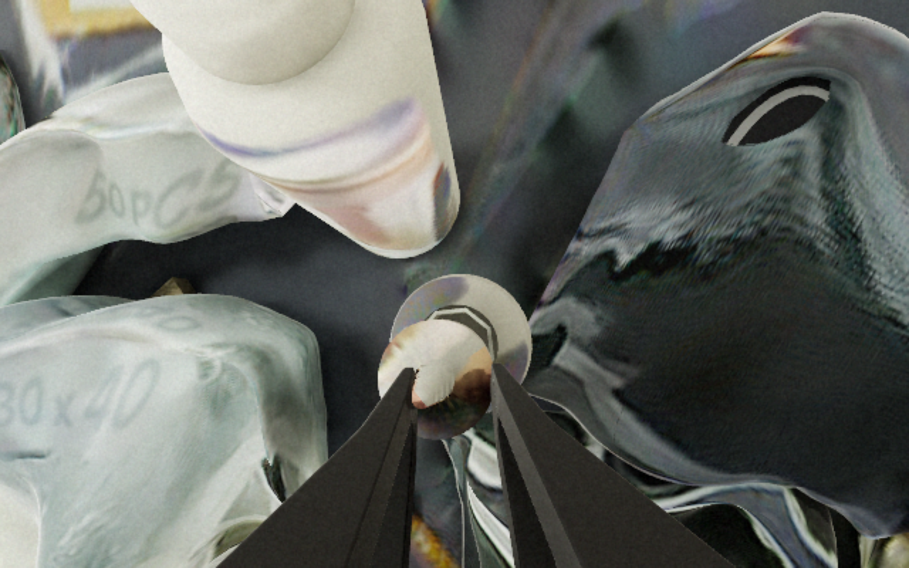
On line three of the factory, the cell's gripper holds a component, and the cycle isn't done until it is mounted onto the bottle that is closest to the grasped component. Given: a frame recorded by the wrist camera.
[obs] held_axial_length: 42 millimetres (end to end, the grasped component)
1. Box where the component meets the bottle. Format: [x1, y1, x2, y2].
[330, 240, 580, 490]
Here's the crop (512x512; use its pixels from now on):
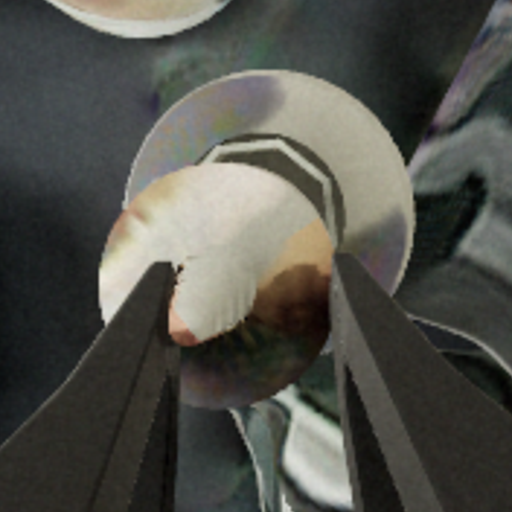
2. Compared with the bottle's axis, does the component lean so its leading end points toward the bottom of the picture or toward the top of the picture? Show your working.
Leading end at (226, 271)
30 mm back along its center line: (201, 307)
If it were straight, that would be at (199, 300)
The difference has a component of 6.9 px toward the bottom of the picture
At about 7.84 px/mm, that's 6.9 / 7.84 = 0.9 mm
Its tail end leans asin(0.9 / 30) = 2° that way, so its leading end points toward the top of the picture
=> Up
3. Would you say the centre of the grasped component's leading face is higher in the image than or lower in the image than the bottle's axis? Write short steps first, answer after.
Leading end at (226, 271), bottle at (255, 220)
Gap along the axis ≈ 12.3 mm
Pushed straight on, it lands at (234, 263)
Its miss has a component of 43.2 px toward the bottom of the picture
Scale that way ≈ 5.42 px/mm
Offset = 43.2 / 5.42 = 8.0 mm
=> Lower
